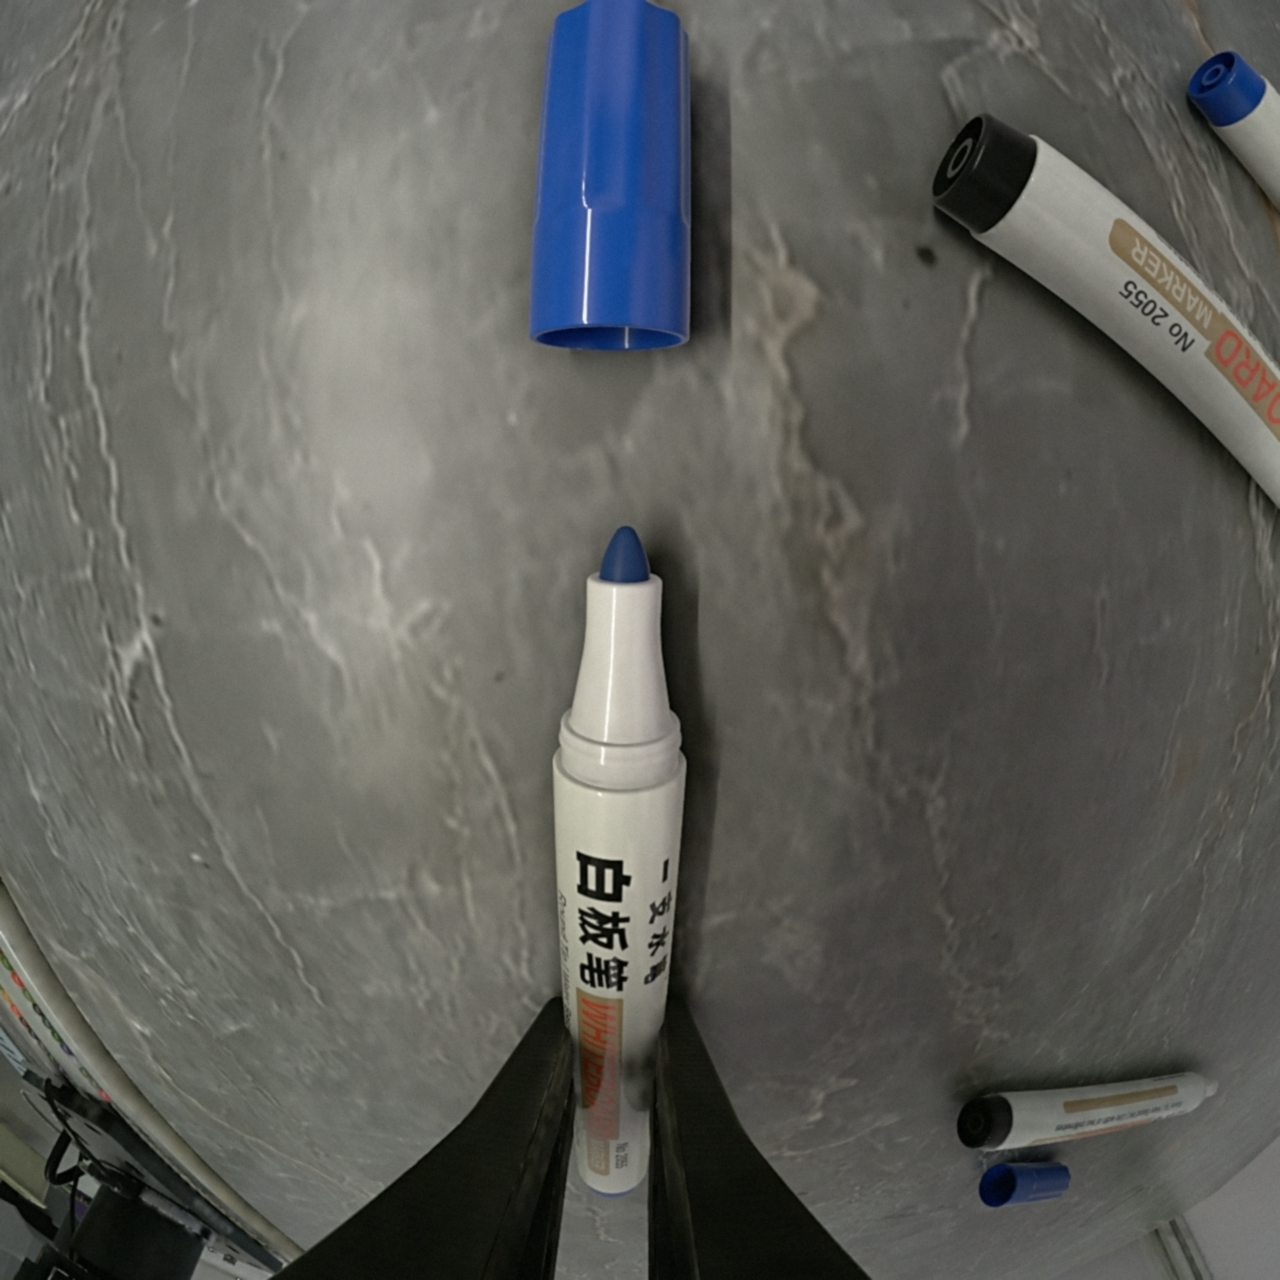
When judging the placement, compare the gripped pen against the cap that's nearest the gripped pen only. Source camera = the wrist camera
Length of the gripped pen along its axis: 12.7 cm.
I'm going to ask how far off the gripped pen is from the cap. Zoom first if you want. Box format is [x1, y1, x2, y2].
[380, 190, 1090, 900]
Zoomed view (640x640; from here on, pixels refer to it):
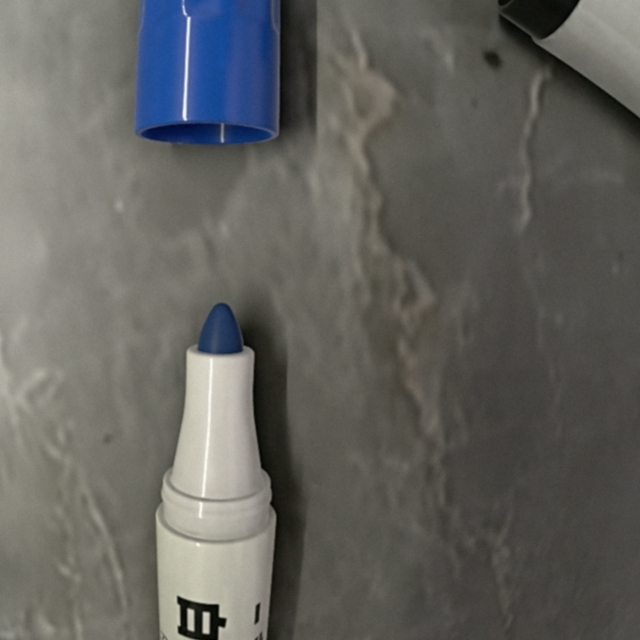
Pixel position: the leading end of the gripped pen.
(221, 302)
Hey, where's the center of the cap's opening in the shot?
(206, 134)
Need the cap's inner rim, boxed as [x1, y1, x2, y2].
[143, 123, 268, 143]
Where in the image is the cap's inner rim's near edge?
(205, 123)
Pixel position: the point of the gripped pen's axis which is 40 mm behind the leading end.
(213, 621)
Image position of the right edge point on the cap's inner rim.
(269, 136)
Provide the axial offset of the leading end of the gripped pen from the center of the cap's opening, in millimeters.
16.9 mm
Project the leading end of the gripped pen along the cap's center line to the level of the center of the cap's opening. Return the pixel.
(224, 134)
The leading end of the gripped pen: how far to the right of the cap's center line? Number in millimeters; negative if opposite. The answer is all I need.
+1.8
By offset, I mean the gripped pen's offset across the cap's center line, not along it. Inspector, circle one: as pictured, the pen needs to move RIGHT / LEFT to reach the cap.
Left
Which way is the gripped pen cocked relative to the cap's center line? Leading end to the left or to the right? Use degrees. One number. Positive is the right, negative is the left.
+1
